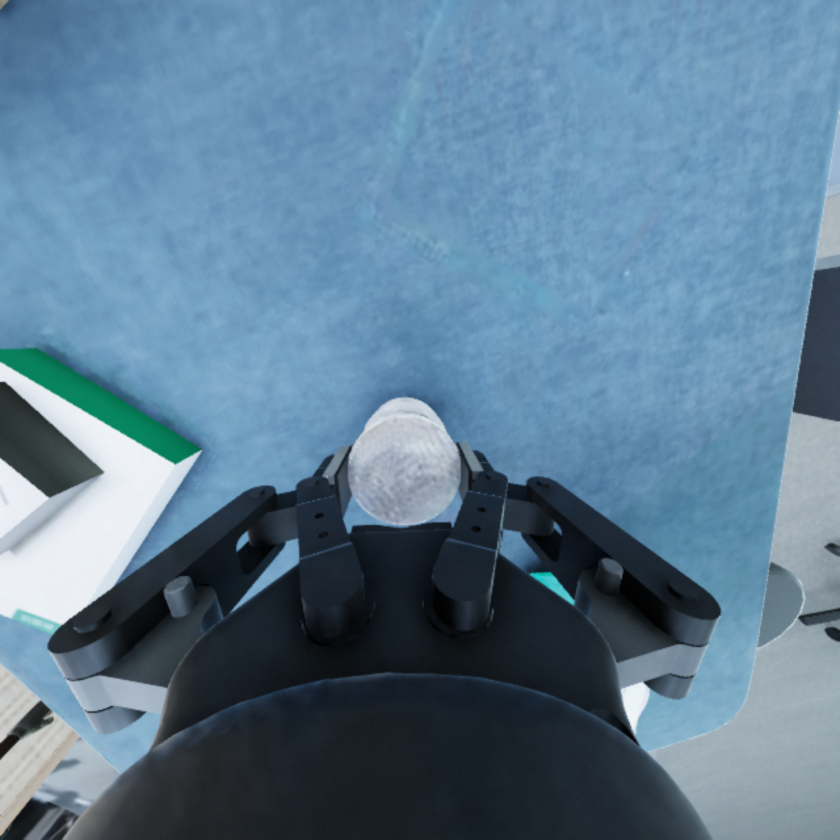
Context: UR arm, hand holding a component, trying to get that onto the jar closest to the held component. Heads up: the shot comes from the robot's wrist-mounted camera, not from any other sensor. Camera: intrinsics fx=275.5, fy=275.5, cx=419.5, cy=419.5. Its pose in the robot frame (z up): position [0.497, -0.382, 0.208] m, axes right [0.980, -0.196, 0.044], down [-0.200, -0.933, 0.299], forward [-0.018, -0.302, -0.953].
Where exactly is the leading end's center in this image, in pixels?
(405, 465)
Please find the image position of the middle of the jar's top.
(405, 449)
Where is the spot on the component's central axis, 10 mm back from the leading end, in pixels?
(404, 472)
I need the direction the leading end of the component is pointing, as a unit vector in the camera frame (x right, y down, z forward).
[-0.04, -0.17, 0.98]
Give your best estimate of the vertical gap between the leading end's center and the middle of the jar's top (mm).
21.4
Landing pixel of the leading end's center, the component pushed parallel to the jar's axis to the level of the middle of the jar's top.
(405, 449)
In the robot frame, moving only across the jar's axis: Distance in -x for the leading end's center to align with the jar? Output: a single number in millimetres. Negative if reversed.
0.1
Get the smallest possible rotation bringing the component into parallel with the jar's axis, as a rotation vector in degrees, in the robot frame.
[8, -1, 0]
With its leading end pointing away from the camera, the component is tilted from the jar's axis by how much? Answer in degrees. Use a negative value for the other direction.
7.6
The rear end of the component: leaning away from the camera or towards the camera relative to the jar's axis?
towards
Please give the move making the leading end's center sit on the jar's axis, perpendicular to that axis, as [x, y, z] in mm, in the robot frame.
[-0.1, 0.2, 0.0]
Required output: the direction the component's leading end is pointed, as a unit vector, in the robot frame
[-0.02, -0.13, -0.99]
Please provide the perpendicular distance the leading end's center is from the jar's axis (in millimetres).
0.2
